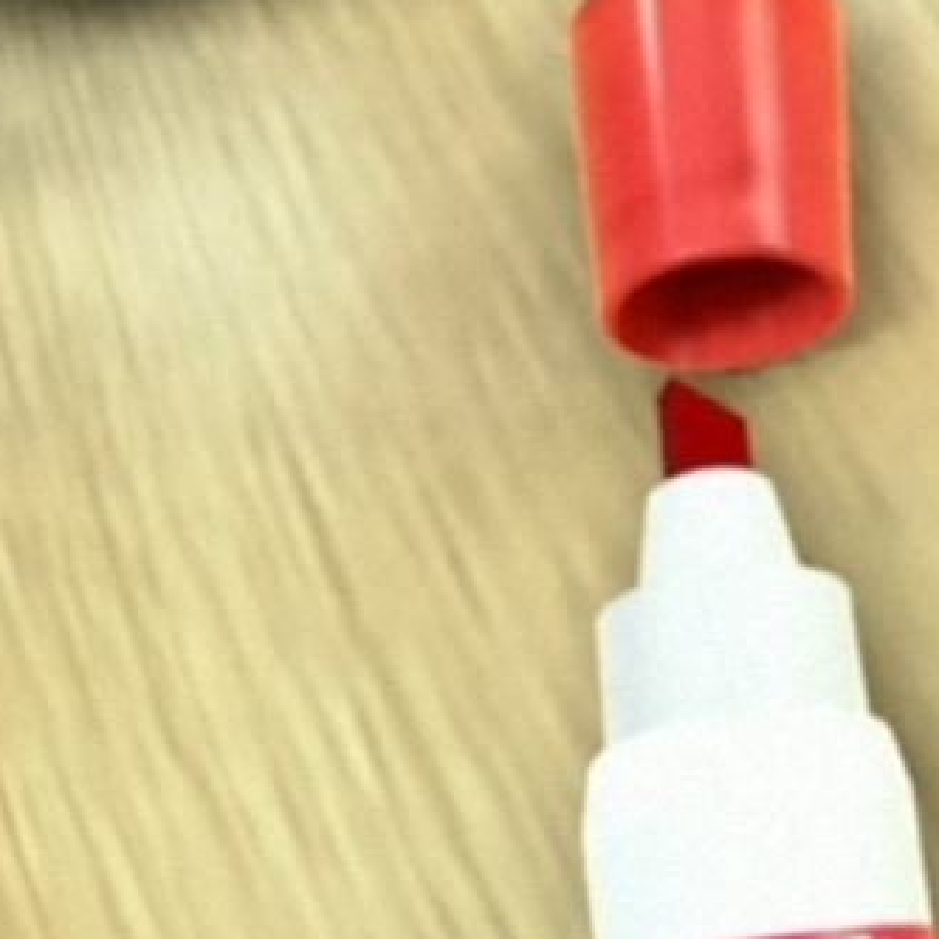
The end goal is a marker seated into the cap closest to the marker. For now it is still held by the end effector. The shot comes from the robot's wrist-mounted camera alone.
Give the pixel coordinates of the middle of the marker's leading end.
(684, 386)
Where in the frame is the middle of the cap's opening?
(725, 313)
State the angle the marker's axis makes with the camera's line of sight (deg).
63 deg
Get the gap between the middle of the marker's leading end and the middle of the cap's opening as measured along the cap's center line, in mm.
8.8 mm
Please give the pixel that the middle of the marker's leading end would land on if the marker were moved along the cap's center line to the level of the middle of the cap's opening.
(674, 253)
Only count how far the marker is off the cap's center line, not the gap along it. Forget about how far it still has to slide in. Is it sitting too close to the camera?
Yes
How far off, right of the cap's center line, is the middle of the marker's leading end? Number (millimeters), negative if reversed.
-2.6
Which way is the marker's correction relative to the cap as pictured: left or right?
Right
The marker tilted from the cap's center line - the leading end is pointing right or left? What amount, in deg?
Left, 1 deg
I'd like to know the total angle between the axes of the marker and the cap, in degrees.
1 deg
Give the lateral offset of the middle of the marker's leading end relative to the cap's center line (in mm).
8.0 mm
